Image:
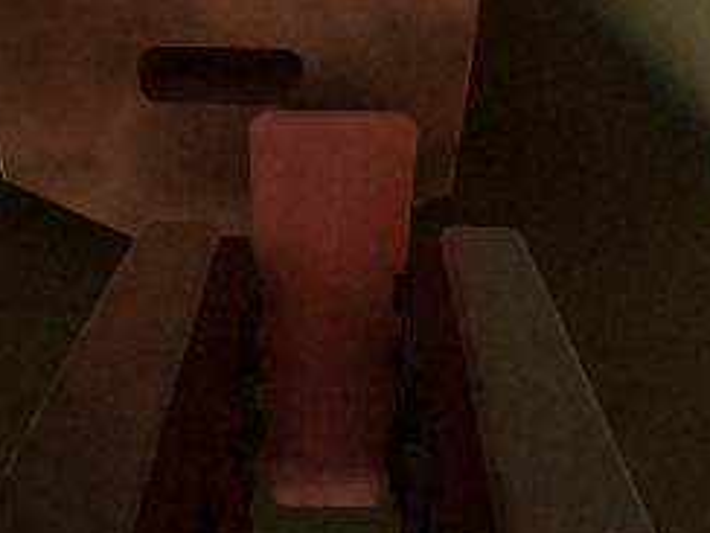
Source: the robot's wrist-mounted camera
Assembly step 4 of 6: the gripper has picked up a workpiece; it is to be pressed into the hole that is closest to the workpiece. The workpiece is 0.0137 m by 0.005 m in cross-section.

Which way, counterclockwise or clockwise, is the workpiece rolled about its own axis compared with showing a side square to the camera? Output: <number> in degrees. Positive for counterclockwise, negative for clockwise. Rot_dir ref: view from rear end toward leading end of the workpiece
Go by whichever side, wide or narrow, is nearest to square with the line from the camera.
0.5

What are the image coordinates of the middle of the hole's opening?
(220, 76)

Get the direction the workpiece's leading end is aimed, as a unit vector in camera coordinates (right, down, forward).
[-0.01, -0.86, 0.51]

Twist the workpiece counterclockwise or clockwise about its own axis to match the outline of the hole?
Clockwise

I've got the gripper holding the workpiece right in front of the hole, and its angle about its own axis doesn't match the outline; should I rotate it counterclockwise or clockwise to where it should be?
Rotate it 2.4° clockwise.

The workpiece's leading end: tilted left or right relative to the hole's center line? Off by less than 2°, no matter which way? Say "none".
none

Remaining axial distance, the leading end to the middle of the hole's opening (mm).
7.8 mm

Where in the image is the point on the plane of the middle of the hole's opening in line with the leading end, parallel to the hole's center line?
(334, 74)

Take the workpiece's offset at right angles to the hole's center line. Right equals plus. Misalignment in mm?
10.1 mm

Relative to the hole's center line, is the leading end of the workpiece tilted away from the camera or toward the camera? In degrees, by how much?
Toward, 8.1°

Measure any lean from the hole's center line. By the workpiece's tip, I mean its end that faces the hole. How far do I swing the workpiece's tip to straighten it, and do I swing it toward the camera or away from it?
8.1°, away from the camera

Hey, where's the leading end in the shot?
(333, 125)
